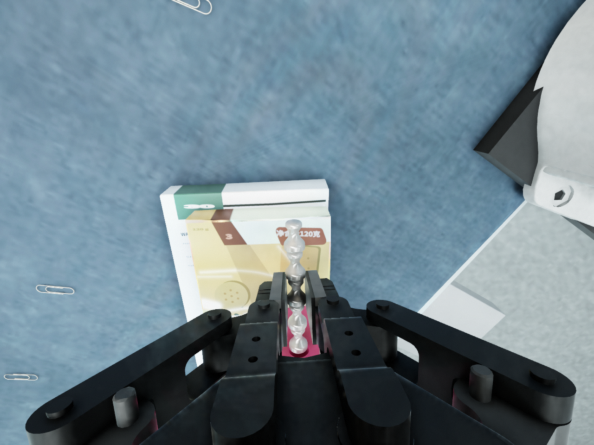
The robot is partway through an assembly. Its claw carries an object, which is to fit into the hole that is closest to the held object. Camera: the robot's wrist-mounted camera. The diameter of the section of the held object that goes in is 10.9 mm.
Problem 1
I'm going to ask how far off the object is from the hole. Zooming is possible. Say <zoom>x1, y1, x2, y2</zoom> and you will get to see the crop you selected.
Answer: <zoom>250, 280, 350, 380</zoom>
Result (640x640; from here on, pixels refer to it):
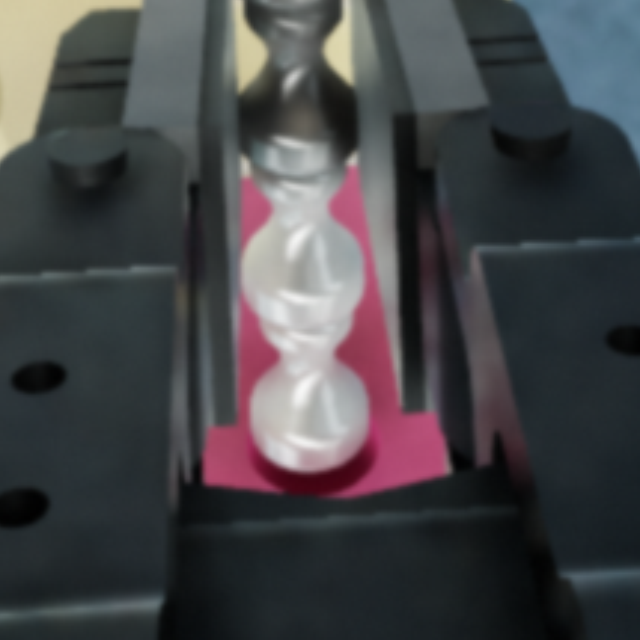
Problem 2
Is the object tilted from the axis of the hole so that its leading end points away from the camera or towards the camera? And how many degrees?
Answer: 4 degrees towards
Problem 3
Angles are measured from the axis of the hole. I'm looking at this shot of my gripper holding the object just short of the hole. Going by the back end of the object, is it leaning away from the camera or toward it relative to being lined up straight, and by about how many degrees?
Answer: Away from the camera, 4°
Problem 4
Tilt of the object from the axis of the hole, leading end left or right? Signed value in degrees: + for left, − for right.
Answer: 0
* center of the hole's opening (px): (313, 440)
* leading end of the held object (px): (310, 432)
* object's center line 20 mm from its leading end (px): (303, 254)
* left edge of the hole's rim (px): (246, 443)
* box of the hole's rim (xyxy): [246, 388, 380, 496]
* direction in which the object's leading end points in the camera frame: [0.03, 0.94, 0.34]
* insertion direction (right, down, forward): [0.03, 0.92, 0.40]
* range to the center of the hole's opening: 18.4 cm
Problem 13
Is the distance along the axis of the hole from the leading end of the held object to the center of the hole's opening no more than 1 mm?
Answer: yes
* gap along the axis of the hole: 0.8 mm
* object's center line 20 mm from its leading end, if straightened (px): (304, 265)
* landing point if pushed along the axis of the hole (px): (310, 438)
